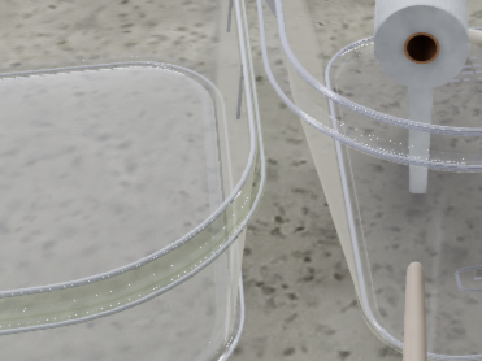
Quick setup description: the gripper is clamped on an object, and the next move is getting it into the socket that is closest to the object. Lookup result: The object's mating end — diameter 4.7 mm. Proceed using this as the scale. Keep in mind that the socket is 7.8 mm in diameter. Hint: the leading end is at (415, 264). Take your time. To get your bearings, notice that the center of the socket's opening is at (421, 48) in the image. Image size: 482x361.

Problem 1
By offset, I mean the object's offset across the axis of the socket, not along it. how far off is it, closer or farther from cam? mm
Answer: closer, 2 mm

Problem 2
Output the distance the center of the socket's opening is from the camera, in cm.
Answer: 27.2 cm

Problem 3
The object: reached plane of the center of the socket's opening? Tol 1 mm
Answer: No

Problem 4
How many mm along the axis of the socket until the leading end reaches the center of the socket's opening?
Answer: 85 mm

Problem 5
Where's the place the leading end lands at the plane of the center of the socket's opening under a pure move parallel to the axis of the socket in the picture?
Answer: (415, 40)

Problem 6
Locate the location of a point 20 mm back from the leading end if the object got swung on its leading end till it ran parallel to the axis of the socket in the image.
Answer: (415, 337)
